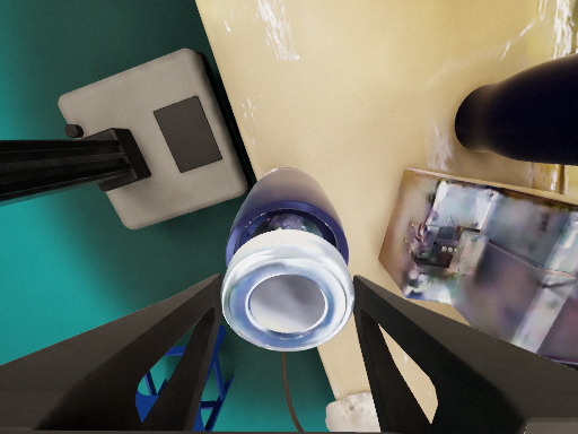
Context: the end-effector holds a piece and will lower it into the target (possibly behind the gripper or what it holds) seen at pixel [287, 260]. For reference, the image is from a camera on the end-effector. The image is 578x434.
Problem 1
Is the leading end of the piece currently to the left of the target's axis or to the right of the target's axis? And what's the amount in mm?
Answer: Right, 0.2 mm
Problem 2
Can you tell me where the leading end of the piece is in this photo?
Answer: (287, 284)
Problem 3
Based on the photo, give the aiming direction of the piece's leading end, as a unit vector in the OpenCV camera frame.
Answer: [0.00, -0.40, 0.92]
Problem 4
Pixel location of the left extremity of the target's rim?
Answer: (233, 260)
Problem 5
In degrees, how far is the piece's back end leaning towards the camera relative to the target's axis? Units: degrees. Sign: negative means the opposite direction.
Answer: -6
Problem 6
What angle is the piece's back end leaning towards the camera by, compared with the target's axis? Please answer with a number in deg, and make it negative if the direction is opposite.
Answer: -6
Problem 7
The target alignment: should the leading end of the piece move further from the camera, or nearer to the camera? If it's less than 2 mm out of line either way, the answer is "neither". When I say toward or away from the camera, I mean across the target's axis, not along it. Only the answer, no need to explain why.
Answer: neither
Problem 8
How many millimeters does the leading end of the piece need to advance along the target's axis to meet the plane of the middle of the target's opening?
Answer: 24.0 mm
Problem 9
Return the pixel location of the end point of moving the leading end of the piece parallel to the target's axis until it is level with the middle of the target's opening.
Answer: (287, 261)
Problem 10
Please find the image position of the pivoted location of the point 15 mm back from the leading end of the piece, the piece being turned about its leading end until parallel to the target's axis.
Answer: (287, 303)
